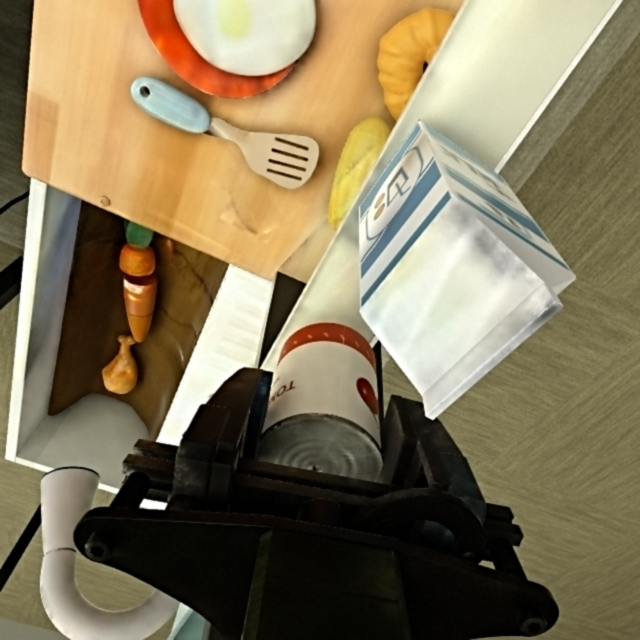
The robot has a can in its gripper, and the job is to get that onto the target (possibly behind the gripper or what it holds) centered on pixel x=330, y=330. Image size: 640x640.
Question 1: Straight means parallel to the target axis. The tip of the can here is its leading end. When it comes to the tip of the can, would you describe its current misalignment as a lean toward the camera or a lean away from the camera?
Away
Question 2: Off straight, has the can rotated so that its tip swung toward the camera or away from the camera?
Away from the camera
